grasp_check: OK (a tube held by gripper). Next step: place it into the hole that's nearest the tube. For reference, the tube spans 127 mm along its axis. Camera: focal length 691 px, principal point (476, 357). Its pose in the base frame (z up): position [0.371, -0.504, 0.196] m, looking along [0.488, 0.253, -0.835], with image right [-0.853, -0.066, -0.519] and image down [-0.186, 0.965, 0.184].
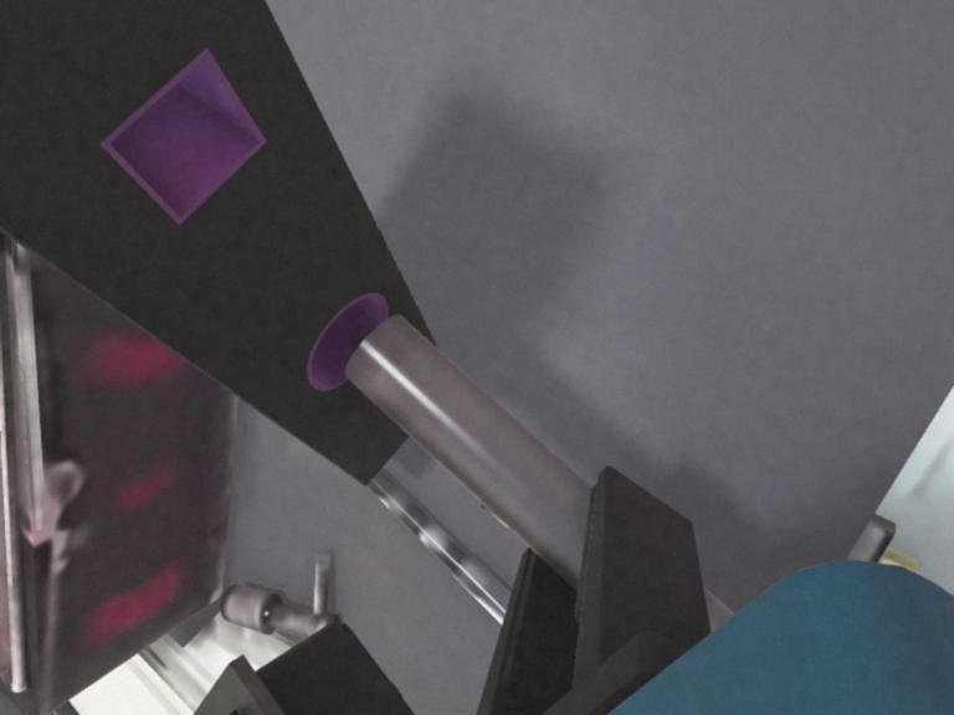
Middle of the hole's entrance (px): (350, 343)
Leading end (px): (369, 343)
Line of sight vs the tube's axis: 73°
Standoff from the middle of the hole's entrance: 2.7 mm
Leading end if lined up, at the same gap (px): (357, 349)
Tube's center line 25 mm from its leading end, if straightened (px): (444, 402)
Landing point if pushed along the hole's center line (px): (362, 336)
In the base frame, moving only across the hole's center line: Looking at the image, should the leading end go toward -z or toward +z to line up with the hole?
+z
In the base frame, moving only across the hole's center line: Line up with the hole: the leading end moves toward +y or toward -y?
+y
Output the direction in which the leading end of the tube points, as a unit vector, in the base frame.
[0.83, -0.54, 0.13]
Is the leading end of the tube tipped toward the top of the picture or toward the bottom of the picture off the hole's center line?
Up
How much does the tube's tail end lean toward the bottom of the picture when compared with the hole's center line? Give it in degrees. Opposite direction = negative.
4
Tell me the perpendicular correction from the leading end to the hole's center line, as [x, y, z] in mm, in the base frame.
[0.4, 1.0, 3.9]
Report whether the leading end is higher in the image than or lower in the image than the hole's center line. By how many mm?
3.0 mm higher
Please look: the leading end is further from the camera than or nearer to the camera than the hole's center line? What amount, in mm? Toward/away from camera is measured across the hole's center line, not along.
2.7 mm further
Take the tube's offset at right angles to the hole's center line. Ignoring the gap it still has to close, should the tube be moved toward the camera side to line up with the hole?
Yes
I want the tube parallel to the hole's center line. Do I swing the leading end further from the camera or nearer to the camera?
Further
